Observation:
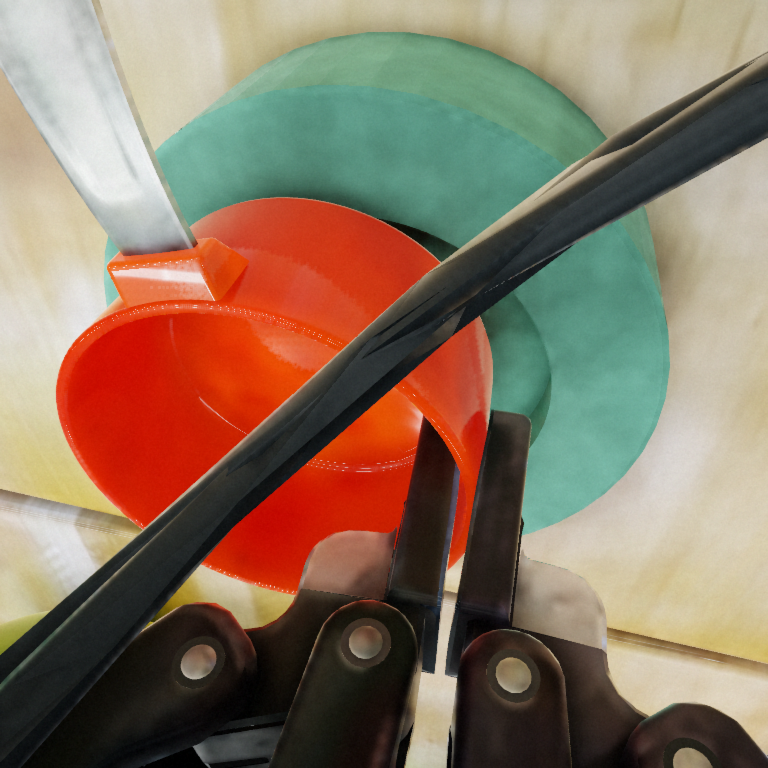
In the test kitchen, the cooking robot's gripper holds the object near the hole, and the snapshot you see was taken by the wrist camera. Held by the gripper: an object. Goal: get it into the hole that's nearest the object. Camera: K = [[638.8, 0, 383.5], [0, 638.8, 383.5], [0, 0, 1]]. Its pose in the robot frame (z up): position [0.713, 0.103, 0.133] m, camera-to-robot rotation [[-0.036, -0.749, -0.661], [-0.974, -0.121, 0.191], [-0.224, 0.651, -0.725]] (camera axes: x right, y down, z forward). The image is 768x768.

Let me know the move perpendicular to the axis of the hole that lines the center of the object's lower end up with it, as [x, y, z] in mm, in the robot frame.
[-7.7, -8.7, 0.0]

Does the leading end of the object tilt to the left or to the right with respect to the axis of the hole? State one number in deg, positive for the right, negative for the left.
0

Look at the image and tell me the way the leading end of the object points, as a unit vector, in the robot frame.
[0.01, 0.00, -1.00]

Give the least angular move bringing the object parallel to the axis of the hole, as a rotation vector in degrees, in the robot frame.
[0, 0, 0]
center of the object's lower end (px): (321, 354)
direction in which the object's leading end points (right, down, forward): [0.22, -0.66, 0.72]
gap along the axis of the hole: 0.20 cm

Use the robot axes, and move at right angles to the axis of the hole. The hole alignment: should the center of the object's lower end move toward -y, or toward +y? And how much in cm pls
0.87 cm -y

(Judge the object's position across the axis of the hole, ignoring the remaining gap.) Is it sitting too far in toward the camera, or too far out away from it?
Too far in toward the camera

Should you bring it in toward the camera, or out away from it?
Out away from it

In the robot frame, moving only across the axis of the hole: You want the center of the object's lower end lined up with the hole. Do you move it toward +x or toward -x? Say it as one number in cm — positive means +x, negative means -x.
-0.77
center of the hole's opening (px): (366, 380)
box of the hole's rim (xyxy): [196, 214, 550, 497]
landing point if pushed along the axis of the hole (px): (324, 348)

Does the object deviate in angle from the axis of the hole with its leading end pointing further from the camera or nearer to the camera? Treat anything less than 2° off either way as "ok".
ok

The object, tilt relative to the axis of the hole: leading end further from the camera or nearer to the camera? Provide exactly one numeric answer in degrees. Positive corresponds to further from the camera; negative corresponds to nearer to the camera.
0
